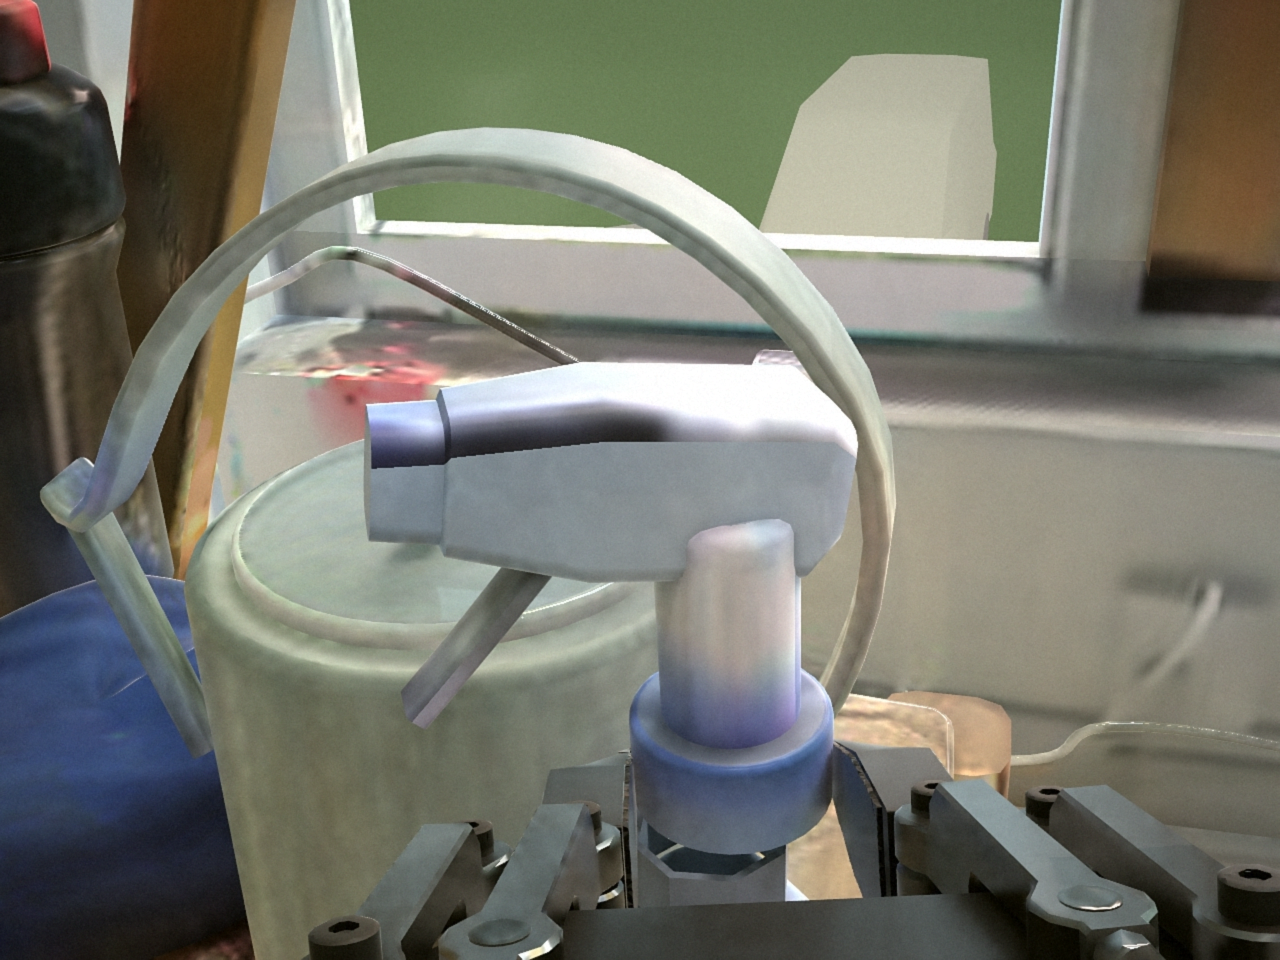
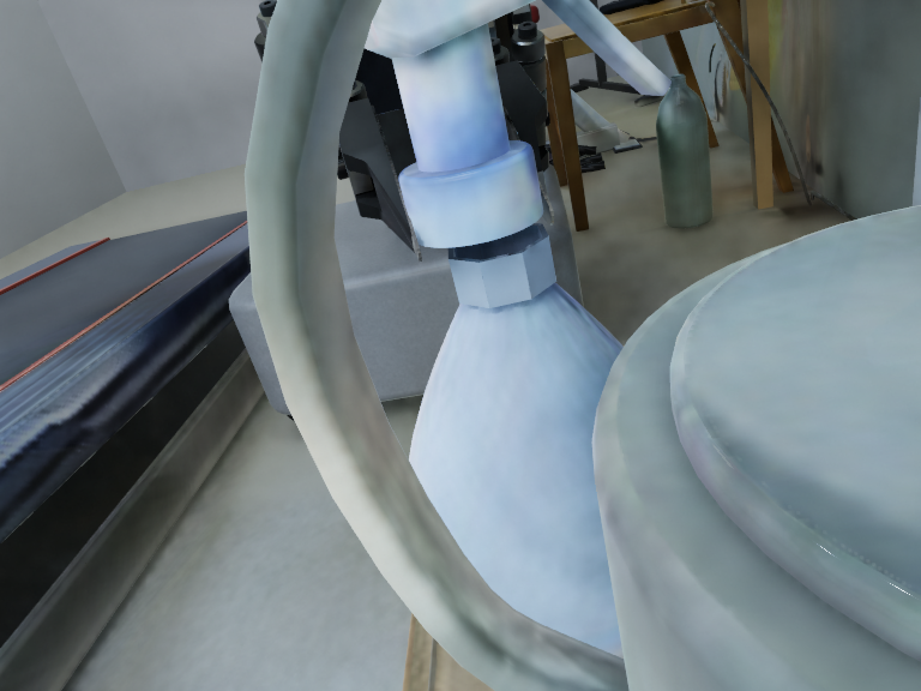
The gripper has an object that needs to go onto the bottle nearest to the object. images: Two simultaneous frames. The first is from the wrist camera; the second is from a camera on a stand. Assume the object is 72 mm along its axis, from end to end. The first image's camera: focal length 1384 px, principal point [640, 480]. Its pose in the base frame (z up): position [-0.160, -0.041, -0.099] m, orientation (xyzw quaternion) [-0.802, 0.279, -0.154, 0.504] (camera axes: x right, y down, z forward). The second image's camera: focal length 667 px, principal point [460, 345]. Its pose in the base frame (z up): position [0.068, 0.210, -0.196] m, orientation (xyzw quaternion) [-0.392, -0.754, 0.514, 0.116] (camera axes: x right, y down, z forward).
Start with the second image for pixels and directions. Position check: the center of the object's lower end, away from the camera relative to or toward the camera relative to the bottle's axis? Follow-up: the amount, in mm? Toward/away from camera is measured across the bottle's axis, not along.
3 mm toward
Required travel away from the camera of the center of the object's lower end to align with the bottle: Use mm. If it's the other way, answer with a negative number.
3
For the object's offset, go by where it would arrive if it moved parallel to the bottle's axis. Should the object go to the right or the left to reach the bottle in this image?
The right
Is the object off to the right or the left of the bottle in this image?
The left
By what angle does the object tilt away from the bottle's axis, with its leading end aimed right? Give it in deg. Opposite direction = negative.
-1
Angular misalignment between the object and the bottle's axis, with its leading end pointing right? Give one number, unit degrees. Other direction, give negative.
-1
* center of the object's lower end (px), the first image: [732, 785]
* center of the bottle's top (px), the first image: [710, 826]
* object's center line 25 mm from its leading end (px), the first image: [729, 657]
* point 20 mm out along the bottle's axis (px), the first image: [708, 726]
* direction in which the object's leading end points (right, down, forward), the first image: [0.05, 0.89, 0.45]
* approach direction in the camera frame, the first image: [0.03, 0.90, 0.44]
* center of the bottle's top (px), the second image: [496, 241]
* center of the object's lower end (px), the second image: [477, 223]
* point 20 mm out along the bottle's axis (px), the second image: [479, 162]
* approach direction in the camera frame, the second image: [0.23, 0.87, 0.45]
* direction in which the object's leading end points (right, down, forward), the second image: [0.21, 0.88, 0.43]
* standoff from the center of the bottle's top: 6 mm
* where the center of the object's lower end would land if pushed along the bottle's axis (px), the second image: [483, 247]
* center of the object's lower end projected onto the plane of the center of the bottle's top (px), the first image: [732, 816]
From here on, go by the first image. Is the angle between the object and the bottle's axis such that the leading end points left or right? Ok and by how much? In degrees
1° right
